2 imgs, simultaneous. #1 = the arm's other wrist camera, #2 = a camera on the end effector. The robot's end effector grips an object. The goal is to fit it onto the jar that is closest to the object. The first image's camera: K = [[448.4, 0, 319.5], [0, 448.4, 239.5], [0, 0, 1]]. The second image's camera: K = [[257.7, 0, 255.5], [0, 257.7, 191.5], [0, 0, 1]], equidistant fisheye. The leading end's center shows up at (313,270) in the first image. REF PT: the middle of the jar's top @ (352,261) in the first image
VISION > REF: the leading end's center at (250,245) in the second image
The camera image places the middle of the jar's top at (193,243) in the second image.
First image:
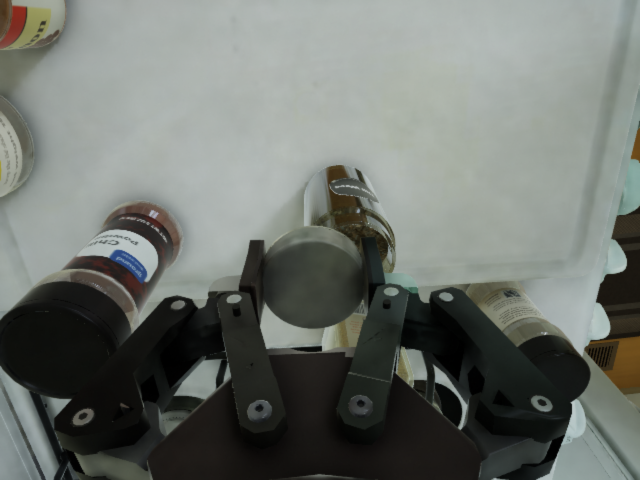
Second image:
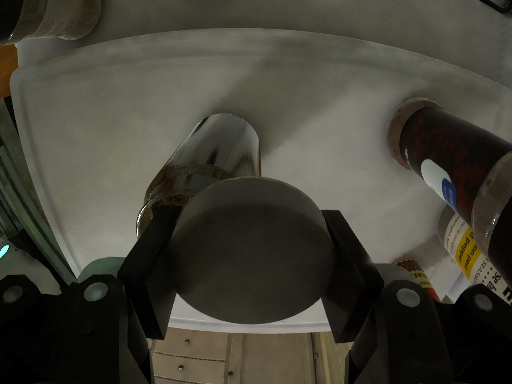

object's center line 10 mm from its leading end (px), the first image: (313,282)
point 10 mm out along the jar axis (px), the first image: (355,271)
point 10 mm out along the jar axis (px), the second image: (186,266)
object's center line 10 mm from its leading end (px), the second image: (251,269)
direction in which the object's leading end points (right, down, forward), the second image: [-0.02, -0.47, 0.88]
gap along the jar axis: 2 mm
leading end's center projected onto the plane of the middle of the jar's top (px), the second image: (251,240)
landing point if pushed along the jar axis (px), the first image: (313,268)
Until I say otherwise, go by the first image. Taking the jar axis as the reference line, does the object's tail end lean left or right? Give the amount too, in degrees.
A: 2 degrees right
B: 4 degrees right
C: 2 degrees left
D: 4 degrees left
C
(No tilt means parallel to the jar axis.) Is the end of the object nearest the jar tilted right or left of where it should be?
right
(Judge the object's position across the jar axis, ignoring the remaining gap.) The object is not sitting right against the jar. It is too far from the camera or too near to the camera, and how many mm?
Too far from the camera, by 1 mm.
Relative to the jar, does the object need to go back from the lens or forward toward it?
Forward toward the lens, 1 mm.
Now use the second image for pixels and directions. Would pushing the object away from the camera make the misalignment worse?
No
